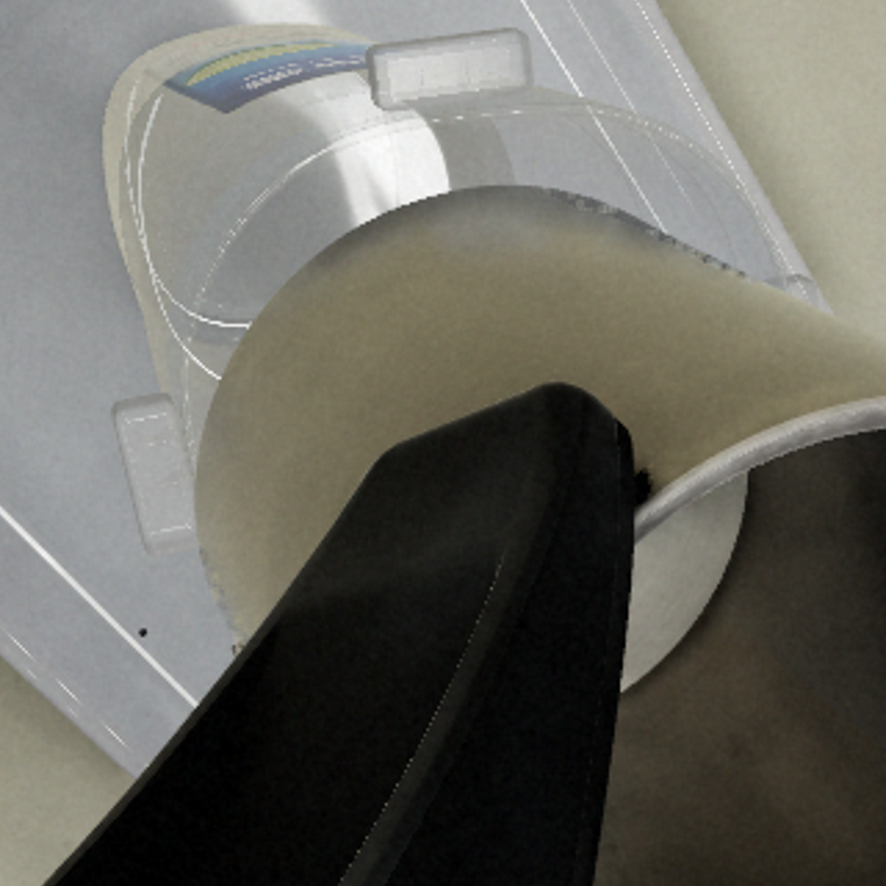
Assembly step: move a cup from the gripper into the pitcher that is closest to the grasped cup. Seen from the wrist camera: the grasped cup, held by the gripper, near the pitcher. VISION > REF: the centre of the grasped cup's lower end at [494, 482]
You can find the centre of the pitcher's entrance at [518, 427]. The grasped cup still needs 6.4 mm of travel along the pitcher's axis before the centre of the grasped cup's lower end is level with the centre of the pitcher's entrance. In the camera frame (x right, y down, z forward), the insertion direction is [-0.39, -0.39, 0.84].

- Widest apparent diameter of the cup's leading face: 592 px
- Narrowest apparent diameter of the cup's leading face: 524 px
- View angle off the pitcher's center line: 24.8°
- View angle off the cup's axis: 28.8°

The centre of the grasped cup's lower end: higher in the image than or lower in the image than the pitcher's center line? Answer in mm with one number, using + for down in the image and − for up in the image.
4

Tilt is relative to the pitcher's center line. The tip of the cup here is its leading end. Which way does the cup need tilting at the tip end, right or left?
Right

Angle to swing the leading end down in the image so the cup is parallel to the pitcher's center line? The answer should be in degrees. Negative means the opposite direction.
1.3
